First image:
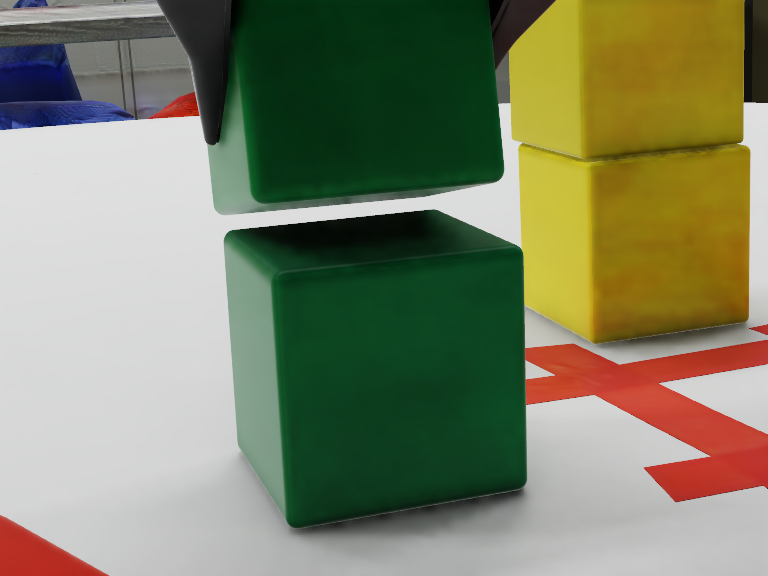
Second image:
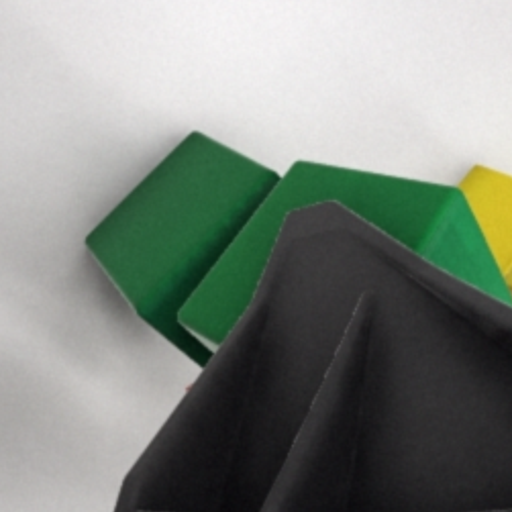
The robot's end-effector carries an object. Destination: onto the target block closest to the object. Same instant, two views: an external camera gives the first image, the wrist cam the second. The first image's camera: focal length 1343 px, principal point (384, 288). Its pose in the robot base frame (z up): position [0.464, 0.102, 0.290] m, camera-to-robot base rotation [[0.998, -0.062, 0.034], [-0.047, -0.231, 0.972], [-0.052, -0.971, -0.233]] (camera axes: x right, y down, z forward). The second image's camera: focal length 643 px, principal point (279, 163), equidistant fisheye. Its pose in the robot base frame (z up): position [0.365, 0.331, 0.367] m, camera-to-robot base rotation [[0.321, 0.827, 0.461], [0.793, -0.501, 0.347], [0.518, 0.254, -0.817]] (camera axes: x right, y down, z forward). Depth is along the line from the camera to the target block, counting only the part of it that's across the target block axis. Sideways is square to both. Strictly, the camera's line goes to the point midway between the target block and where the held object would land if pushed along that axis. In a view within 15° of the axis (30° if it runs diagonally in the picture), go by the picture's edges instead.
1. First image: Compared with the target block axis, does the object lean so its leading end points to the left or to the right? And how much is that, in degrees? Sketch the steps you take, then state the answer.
Leading end at (352, 200)
30 mm back along its center line: (337, 53)
If it were straight, that would be at (343, 51)
The difference has a component of 6.6 px to the left
At about 4.96 px/mm, that's 6.6 / 4.96 = 1.3 mm
Its tail end leans asin(1.3 / 30) = 2° that way, so its leading end points to the right
Answer: 2° right

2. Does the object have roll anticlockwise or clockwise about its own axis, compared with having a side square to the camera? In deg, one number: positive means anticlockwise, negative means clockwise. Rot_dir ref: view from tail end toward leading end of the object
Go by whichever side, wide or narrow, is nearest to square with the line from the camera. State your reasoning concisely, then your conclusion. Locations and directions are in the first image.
Across its leading end, its midline runs from (232, 211) to (466, 189)
Square to the camera, that would run from (231, 212) to (472, 188)
So it's rolled about 15° anticlockwise
Answer: 15

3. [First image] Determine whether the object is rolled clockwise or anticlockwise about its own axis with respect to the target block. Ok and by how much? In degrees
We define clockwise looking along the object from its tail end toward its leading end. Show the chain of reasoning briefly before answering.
Across its leading end, its midline runs from (232, 211) to (466, 189)
Matched to the target block, that would run from (233, 211) to (465, 189)
So it's rolled about 1° clockwise
Answer: 1° clockwise

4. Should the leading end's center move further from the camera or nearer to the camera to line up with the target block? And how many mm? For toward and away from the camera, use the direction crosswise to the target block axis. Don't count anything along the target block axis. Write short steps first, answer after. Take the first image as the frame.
The first image: leading end at (352, 200), target block at (364, 235)
The second image: leading end at (287, 291), target block at (261, 297)
Let g be the gap along the axis, d the offset away from the first image's camera, and s the offset to the right in the first image
s ≈ -2.1 mm
In the first image it looks 7.4 mm out along the axis: 0.98 g + 0.19 d = 7.4
In the second image it looks -5.5 mm across the axis (down is positive): -0.94 d + 0.35 s = -5.5
Solving: g = 6.6 mm, d = 5.1 mm
Answer: 5.1 mm nearer

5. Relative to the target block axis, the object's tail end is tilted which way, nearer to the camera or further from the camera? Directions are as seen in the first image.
Further
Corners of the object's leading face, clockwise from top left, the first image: (214, 216), (255, 204), (508, 181), (430, 196)
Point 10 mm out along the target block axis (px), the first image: (361, 186)
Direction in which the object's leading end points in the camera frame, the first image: [0.10, 0.99, 0.03]
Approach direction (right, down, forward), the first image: [0.05, 0.97, 0.23]
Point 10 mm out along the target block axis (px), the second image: (281, 314)
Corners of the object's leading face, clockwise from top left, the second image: (294, 156), (376, 271), (280, 411), (170, 315)
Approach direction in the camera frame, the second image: [-0.52, -0.25, 0.82]
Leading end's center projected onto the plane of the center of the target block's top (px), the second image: (274, 281)
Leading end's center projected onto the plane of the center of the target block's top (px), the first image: (354, 231)
